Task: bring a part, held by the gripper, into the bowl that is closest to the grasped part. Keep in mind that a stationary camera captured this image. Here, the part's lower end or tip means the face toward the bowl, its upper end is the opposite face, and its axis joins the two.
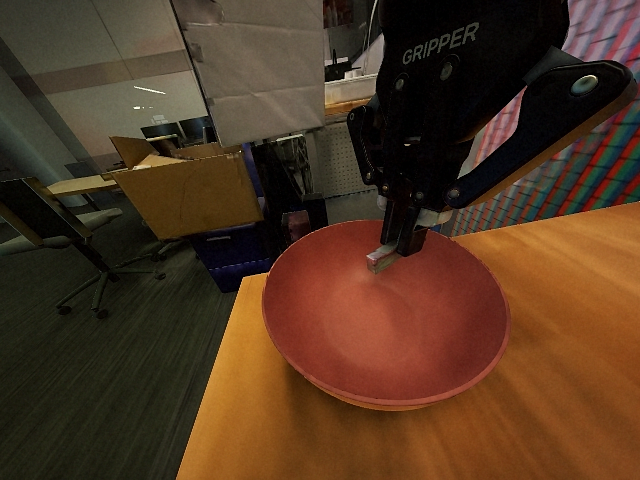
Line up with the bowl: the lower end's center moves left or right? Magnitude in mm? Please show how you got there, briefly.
Lower end at [397, 254], bowl at [366, 269]
Gap along the axis ≈ 6.9 mm
Pushed straight in, it lands at [397, 260]
Its miss has a component of 30.2 px right
Scale that way ≈ 1.3 px/mm
Offset = 30.2 / 1.3 = 23.2 mm
Answer: left, 23.2 mm
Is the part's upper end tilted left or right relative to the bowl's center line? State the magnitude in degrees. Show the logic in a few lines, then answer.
Lower end at [397, 254]
10 mm back along its center line: [398, 244]
If it were straight, that would be at [398, 244]
The difference has a component of 0.9 px left
At about 1.4 px/mm, that's 0.9 / 1.4 = 0.6 mm
Its upper end leans asin(0.6 / 10) = 3° that way, so its lower end points right
Answer: left, 3°
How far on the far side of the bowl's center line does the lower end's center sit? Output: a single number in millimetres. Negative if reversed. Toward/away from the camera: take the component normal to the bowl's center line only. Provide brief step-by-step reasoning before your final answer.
Lower end at [397, 254], bowl at [366, 269]
Gap along the axis ≈ 6.9 mm
Pushed straight in, it lands at [397, 260]
Its miss has a component of 11.2 px away from the camera
Scale that way ≈ 0.82 px/mm
Offset = 11.2 / 0.82 = 13.7 mm
Answer: 13.7
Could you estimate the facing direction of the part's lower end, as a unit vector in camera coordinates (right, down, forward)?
[0.22, 0.82, 0.53]
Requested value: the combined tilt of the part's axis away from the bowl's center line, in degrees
4°
